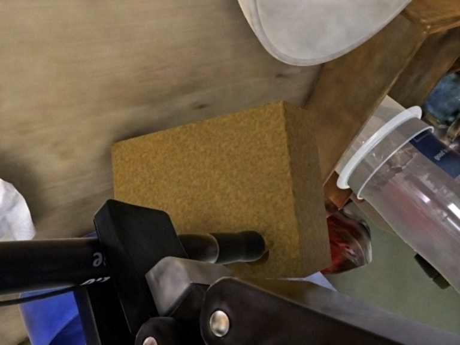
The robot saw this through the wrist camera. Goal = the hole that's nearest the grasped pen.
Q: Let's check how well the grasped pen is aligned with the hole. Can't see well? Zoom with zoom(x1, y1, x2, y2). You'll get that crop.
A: zoom(220, 180, 340, 300)
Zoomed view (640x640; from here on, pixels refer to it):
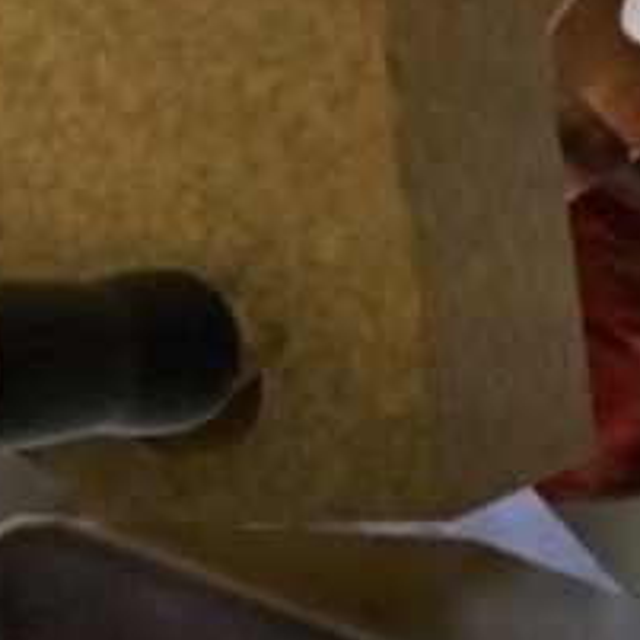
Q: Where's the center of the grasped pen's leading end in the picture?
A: (272, 339)
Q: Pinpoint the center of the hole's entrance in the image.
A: (186, 378)
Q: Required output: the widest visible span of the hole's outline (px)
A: 173
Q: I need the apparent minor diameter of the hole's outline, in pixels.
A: 146
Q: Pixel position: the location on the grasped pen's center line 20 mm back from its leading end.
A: (140, 351)
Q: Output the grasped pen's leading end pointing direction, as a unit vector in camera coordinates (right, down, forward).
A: [0.56, 0.09, 0.82]
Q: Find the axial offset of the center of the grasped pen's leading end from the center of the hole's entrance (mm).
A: 2.1
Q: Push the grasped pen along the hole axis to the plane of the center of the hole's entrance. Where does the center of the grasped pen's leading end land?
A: (284, 336)
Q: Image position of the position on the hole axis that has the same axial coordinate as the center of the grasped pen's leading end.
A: (174, 381)
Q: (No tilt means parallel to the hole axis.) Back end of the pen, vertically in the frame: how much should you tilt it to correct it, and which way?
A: 4°, down
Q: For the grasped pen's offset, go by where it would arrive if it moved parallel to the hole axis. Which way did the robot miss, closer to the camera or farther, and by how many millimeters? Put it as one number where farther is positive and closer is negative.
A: -9.8 mm
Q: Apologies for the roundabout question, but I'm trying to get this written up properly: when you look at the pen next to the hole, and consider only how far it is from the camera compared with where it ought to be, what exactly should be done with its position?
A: Move it farther from the camera
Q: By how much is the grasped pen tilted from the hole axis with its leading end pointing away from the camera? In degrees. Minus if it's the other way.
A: -1
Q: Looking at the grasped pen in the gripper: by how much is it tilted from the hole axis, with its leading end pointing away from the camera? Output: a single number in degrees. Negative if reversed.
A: -1
